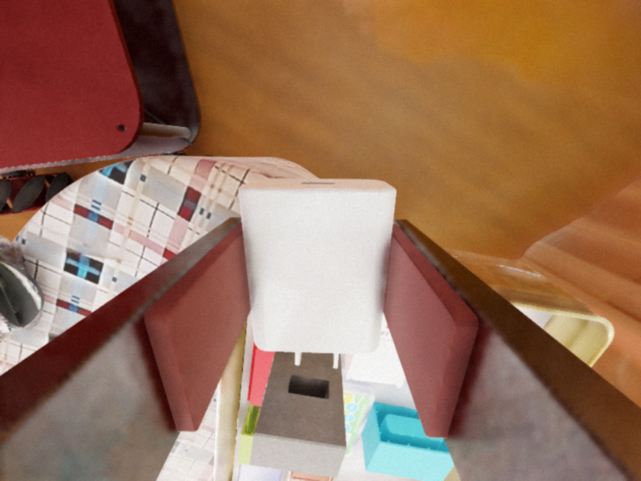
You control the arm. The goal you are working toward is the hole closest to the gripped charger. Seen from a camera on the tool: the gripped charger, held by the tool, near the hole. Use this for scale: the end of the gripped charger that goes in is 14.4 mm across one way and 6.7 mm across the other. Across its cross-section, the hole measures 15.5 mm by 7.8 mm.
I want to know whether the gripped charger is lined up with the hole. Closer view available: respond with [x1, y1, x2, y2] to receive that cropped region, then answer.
[190, 180, 470, 460]
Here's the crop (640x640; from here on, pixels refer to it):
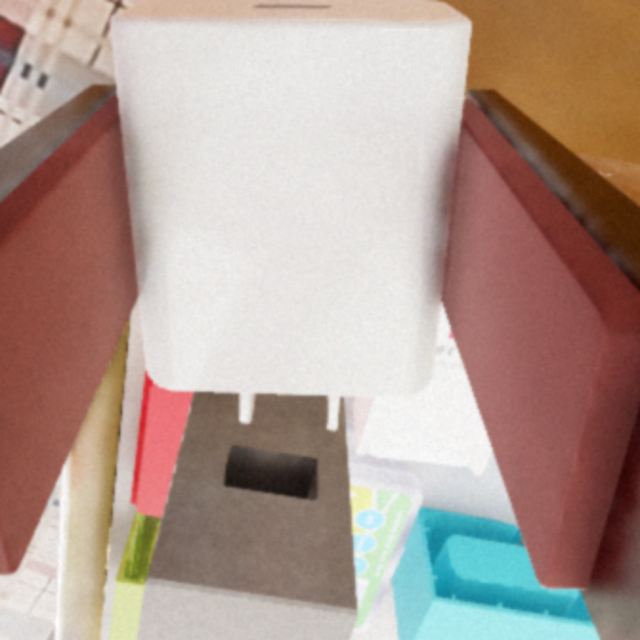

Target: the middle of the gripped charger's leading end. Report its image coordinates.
(289, 419)

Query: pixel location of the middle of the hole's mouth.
(272, 471)

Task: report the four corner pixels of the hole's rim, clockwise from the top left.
(229, 444), (317, 458), (318, 501), (222, 485)

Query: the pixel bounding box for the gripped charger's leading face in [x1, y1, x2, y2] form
[239, 402, 337, 437]

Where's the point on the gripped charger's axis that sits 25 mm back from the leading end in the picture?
(289, 275)

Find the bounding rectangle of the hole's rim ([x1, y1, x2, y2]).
[222, 444, 318, 501]

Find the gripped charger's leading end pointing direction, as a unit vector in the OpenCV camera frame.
[-0.01, 0.94, 0.35]

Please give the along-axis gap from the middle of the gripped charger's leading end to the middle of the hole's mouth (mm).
17

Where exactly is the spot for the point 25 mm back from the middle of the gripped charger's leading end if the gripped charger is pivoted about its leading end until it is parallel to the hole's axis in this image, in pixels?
(323, 280)

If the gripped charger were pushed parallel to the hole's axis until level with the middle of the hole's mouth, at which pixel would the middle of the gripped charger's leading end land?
(270, 497)

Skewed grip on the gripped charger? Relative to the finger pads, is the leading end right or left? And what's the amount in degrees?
0°

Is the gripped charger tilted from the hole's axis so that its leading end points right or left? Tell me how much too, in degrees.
10° right

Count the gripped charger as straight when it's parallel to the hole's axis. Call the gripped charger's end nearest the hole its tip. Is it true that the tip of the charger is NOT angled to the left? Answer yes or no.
yes

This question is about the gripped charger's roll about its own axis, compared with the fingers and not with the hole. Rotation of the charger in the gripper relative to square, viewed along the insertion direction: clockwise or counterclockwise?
Clockwise

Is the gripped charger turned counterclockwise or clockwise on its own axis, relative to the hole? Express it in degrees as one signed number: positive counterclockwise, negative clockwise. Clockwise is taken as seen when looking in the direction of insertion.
-3

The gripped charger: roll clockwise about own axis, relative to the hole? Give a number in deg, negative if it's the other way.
3

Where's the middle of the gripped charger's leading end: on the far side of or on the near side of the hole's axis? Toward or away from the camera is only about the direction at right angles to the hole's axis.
near side

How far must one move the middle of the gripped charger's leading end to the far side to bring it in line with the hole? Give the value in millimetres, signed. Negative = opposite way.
5

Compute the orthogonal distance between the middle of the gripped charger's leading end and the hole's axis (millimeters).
5
